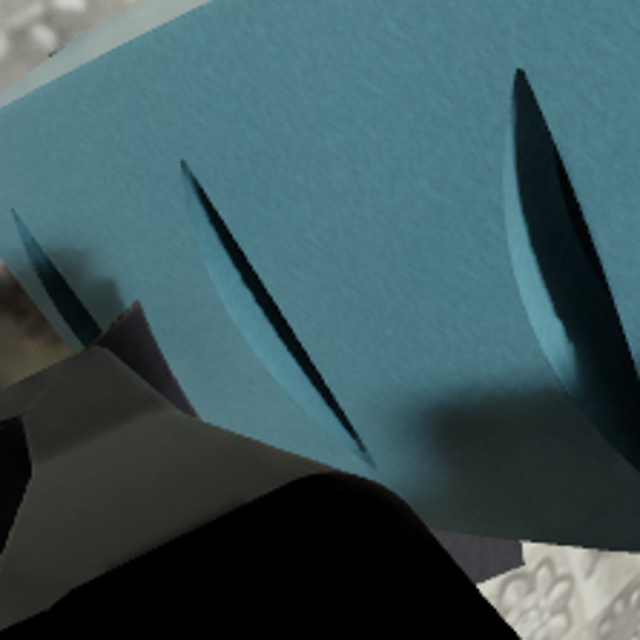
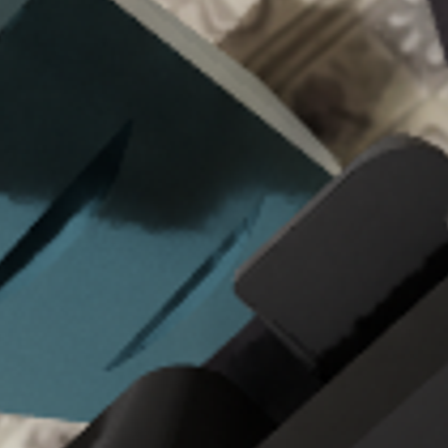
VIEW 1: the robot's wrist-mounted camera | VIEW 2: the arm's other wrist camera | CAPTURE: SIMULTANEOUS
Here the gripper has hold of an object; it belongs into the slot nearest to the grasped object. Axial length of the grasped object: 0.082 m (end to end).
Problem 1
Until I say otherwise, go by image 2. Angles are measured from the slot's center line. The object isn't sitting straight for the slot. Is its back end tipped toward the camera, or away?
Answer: Away
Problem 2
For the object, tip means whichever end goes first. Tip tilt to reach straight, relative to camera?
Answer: 6.9° away from the camera.
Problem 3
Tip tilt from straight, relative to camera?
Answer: 6.9° toward the camera.
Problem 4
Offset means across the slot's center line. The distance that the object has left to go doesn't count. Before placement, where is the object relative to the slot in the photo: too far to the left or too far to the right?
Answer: It's too far to the right.
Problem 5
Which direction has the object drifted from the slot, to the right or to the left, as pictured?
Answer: It has drifted to the right.
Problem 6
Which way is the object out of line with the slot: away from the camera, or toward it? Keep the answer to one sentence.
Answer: It is out of line toward the camera.
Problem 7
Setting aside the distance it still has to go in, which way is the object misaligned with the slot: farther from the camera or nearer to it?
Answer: Nearer
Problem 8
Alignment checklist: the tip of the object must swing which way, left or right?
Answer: right
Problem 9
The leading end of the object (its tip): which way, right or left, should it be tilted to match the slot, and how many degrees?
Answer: Right, 2.4°
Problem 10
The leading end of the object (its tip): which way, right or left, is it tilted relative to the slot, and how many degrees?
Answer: Left, 2.4°
